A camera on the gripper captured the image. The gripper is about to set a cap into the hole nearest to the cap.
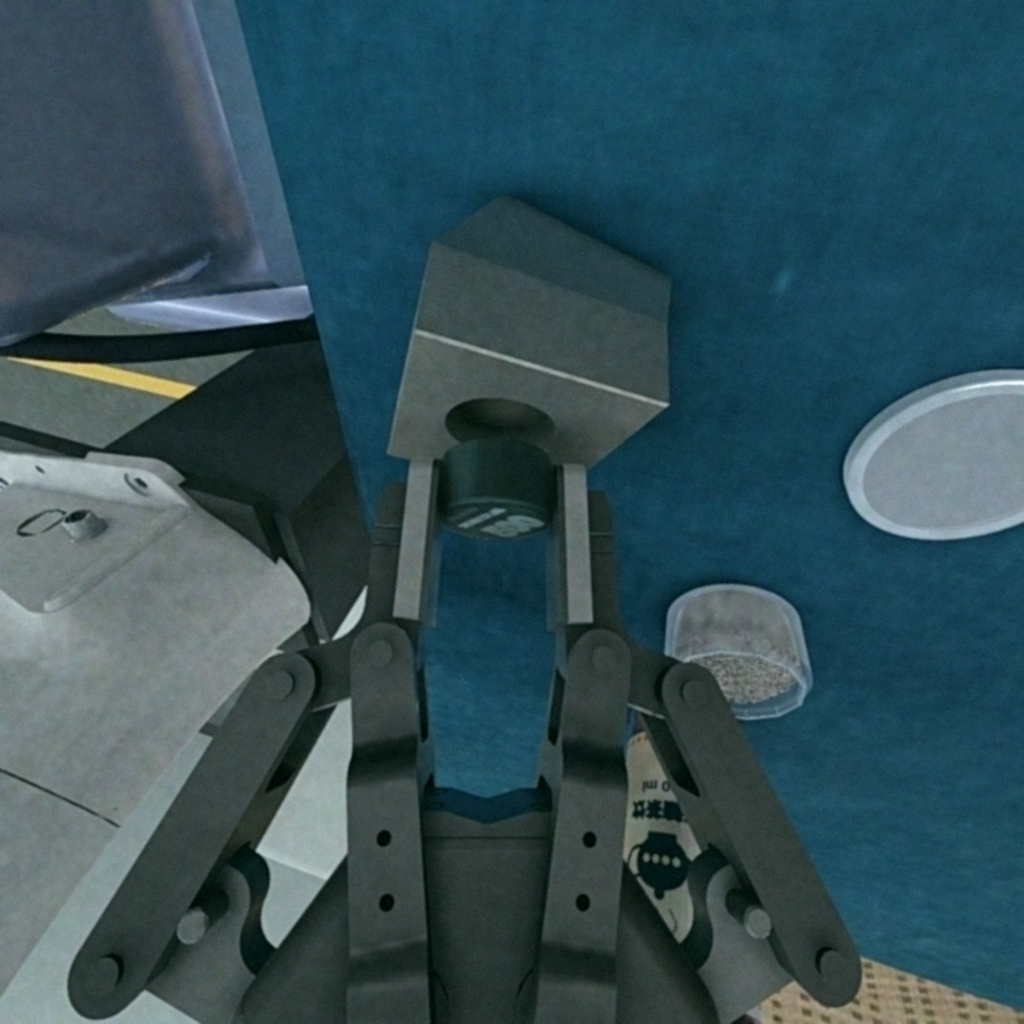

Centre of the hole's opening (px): (500, 429)
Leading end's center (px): (497, 464)
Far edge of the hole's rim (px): (497, 454)
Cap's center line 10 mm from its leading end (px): (496, 501)
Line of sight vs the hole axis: 60 degrees
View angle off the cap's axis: 64 degrees
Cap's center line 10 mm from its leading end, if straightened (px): (493, 501)
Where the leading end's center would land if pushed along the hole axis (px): (501, 429)

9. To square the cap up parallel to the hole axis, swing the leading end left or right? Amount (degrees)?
4 degrees right

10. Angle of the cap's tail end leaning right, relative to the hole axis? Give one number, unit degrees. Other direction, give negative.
4

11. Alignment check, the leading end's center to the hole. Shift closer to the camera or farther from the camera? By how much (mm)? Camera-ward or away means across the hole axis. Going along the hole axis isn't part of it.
0 mm

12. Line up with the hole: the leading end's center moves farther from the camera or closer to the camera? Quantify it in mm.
0 mm
